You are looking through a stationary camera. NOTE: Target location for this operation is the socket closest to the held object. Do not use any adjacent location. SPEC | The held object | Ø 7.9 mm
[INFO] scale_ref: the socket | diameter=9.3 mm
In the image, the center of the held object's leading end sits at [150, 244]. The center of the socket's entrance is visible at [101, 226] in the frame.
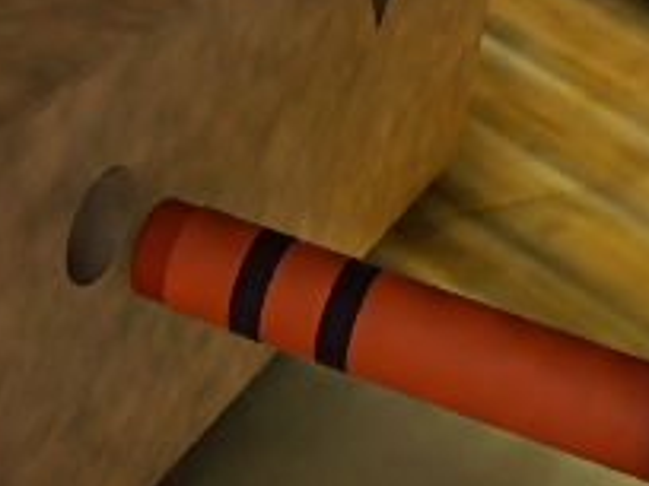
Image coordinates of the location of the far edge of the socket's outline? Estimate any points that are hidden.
[126, 235]
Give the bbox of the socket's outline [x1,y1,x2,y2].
[65, 164, 136, 286]
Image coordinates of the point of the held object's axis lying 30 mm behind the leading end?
[545, 384]
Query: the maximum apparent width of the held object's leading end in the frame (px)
105 px
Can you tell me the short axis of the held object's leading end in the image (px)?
34 px
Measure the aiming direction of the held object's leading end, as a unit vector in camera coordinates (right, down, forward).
[-0.93, -0.33, 0.14]
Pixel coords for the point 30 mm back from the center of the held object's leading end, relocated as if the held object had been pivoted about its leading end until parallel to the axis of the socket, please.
[535, 397]
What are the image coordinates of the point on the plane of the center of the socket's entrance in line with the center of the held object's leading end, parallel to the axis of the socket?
[100, 224]
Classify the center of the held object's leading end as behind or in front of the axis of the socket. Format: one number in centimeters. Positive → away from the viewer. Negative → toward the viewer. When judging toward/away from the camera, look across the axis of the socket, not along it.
-0.03
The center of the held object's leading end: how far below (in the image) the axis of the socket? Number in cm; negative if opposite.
0.00
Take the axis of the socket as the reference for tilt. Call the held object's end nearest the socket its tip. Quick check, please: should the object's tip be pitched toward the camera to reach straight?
No
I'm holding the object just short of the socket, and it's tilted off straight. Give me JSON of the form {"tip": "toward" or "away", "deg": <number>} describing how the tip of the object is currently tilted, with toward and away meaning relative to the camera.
{"tip": "toward", "deg": 4}
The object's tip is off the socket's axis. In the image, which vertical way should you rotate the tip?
Up
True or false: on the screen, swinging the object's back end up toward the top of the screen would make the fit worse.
True
